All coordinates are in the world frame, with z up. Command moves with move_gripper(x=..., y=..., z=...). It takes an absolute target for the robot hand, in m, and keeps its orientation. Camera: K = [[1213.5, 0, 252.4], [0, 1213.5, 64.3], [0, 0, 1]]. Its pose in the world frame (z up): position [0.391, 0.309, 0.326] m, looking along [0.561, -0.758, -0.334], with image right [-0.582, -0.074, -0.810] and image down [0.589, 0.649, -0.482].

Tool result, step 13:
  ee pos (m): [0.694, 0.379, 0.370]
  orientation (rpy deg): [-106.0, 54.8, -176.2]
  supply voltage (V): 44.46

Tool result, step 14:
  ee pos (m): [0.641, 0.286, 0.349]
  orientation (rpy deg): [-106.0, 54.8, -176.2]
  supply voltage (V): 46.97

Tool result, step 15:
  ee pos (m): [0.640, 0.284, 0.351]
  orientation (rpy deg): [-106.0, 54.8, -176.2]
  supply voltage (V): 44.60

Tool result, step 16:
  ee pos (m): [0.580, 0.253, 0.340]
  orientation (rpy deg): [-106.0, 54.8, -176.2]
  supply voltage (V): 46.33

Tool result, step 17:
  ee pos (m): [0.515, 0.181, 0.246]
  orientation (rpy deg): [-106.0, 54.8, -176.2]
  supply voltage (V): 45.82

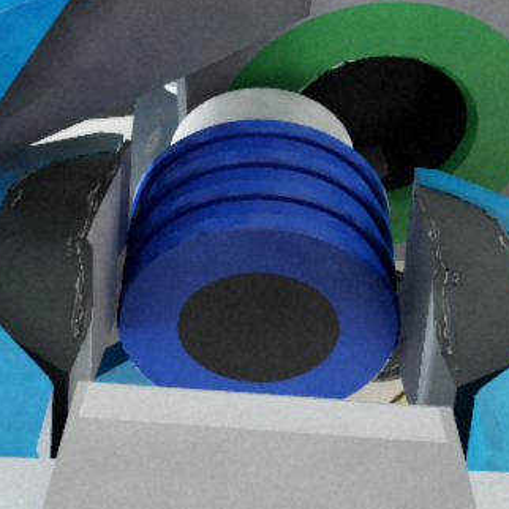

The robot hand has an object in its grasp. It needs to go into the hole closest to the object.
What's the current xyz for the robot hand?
[0.515, 0.181, 0.246]
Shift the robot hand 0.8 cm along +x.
move_gripper(x=0.523, y=0.181, z=0.246)
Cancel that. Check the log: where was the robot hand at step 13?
[0.694, 0.379, 0.370]
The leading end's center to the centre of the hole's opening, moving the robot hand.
move_gripper(x=0.504, y=0.173, z=0.230)
